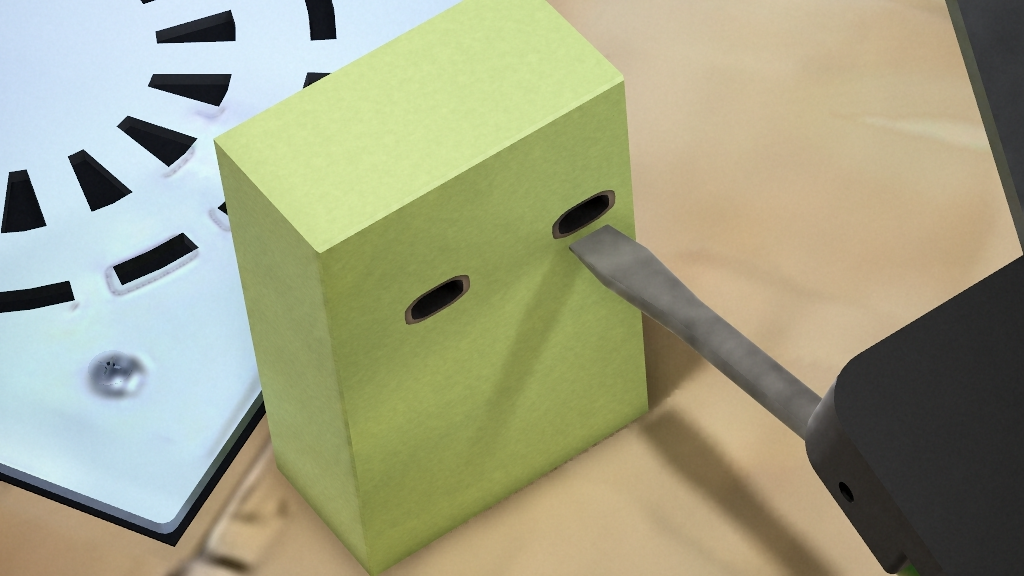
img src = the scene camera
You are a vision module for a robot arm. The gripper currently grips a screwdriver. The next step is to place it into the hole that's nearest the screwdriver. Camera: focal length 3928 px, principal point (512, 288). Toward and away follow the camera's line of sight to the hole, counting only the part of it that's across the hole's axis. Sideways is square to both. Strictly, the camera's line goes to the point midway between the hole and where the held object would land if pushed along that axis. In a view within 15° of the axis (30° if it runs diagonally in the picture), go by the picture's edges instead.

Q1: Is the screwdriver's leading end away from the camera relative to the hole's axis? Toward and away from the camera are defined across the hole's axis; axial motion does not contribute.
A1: Yes
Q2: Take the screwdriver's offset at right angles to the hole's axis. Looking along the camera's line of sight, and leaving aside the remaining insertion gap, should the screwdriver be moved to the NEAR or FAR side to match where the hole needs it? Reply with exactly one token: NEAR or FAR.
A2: NEAR
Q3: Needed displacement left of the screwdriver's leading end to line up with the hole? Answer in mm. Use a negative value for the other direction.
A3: -2
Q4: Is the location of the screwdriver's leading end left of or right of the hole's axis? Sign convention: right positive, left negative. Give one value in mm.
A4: -2
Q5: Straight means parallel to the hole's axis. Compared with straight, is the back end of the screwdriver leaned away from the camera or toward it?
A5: Toward the camera
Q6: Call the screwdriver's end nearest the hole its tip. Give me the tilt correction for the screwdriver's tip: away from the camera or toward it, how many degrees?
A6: Toward the camera, 12°
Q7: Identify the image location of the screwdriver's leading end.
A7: (588, 236)
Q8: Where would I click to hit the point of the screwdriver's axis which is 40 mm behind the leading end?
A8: (745, 363)
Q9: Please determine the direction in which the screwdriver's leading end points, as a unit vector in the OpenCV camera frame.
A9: [-0.53, -0.45, 0.71]
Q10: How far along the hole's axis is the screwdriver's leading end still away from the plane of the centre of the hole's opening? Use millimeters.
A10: 2 mm
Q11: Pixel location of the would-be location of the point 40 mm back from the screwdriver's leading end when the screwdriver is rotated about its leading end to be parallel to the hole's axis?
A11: (753, 404)
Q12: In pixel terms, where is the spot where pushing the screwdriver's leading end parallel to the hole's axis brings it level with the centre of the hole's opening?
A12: (579, 227)
